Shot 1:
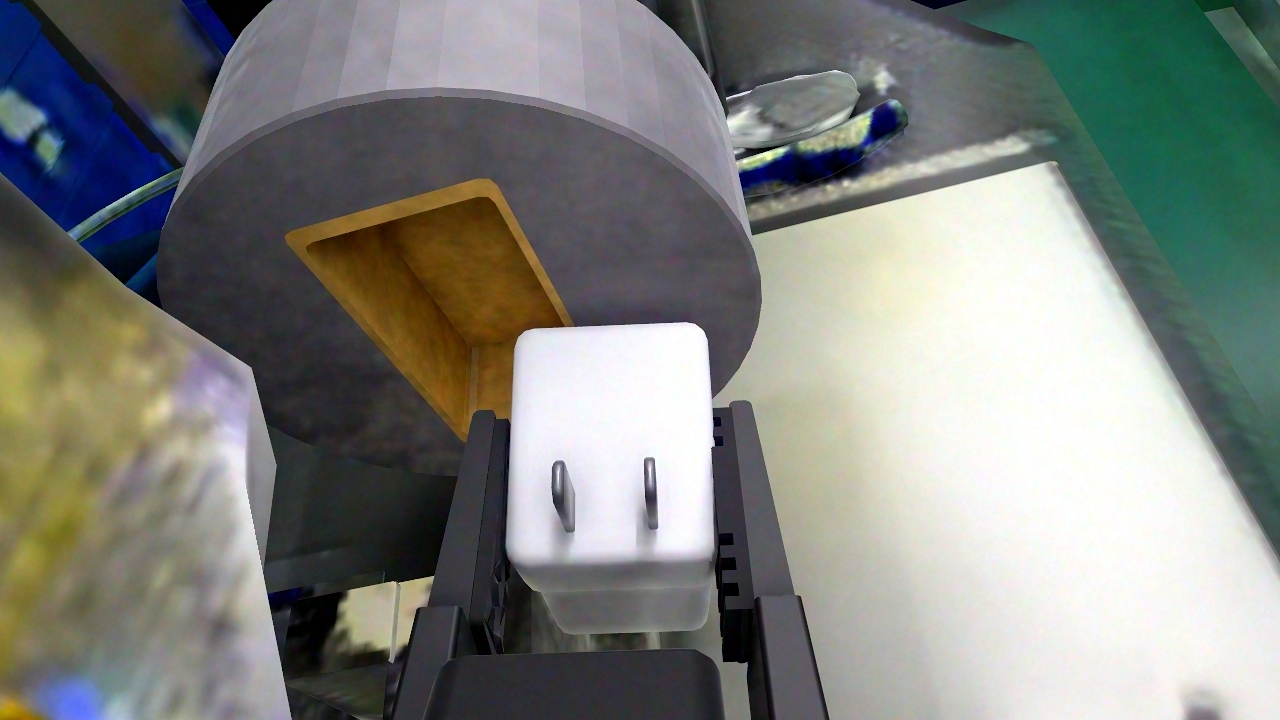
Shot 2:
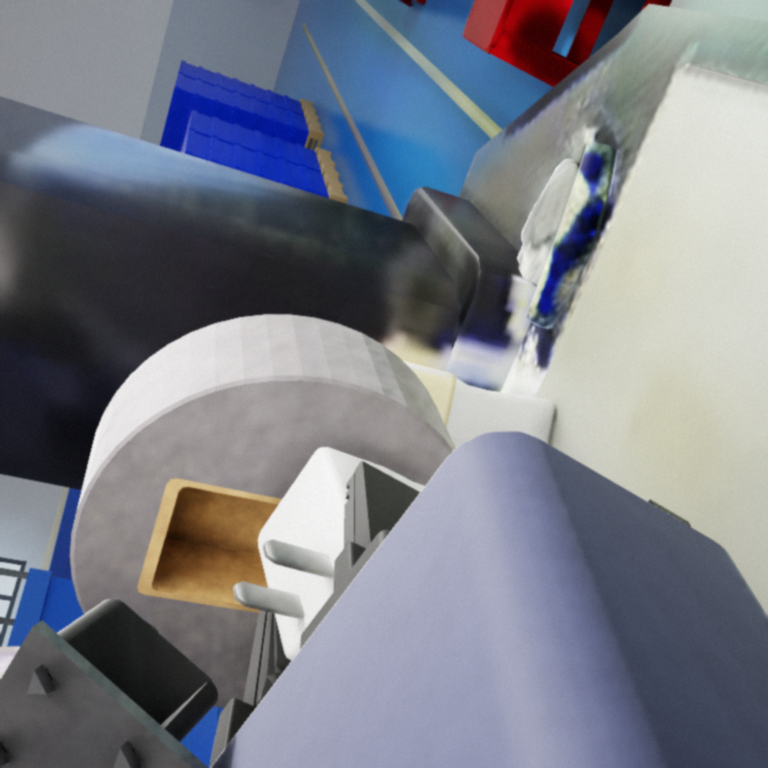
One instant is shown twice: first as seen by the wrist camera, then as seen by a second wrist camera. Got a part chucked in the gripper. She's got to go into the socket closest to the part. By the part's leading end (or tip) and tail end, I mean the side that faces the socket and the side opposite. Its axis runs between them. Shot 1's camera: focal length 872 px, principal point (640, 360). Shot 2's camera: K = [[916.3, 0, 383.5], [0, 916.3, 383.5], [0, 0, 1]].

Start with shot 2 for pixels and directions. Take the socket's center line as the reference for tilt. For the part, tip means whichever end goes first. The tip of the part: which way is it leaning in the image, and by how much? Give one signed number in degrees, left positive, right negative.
5.7°
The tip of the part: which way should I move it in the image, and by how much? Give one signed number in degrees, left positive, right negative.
-5.7°
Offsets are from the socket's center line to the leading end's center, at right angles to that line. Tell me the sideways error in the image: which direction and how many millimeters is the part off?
Right, 29.2 mm
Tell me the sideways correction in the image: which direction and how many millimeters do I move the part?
Left, 29.2 mm
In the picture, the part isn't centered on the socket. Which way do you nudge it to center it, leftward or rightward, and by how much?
Leftward, 29.2 mm
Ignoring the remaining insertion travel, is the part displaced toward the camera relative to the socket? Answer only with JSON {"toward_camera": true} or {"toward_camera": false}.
{"toward_camera": true}
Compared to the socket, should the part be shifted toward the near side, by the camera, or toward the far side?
Toward the far side, 10.0 mm.
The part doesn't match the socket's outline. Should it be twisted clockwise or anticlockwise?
anticlockwise
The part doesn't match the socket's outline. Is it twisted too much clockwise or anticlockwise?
clockwise
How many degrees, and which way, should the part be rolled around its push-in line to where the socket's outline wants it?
13.0° counterclockwise.
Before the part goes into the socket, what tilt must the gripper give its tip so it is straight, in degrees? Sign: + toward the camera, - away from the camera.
-9.2°
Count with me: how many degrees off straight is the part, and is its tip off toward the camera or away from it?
9.2 degrees, toward the camera.
